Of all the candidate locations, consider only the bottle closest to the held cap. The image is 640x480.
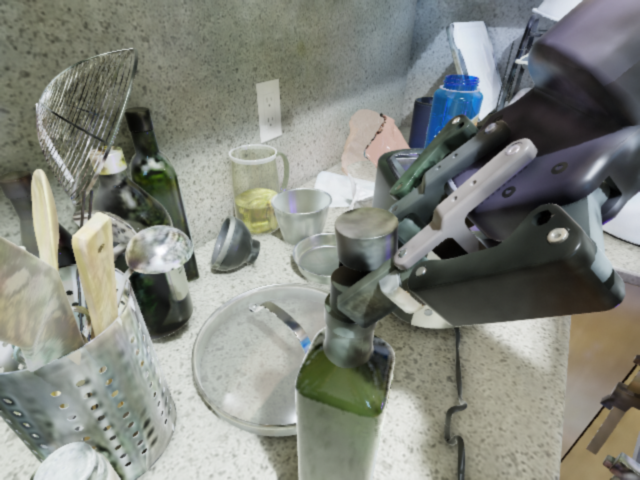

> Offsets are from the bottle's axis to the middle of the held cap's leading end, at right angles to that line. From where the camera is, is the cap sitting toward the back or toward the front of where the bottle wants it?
back
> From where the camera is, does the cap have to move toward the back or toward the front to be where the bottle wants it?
front
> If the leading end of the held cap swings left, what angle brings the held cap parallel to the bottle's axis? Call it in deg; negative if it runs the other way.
7
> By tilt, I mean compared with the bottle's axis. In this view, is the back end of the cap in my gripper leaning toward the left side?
Yes
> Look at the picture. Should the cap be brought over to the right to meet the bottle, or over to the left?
left
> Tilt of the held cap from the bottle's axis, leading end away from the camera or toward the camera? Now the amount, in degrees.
0°
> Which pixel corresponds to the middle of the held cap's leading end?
[367, 254]
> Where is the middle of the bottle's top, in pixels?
[354, 278]
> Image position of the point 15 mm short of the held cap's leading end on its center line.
[366, 228]
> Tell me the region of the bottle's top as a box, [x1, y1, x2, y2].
[330, 264, 377, 294]
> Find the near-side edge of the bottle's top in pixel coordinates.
[352, 294]
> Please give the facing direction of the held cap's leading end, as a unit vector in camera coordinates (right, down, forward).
[0.10, 0.84, 0.53]
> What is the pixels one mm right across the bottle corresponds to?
1.9
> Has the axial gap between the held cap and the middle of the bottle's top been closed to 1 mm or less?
No
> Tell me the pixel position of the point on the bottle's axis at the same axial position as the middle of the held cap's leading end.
[355, 254]
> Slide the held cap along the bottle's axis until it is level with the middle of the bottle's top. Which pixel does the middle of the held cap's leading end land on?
[364, 277]
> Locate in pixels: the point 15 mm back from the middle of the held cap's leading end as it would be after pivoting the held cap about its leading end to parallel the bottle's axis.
[369, 228]
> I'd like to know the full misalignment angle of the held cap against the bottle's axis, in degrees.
7°
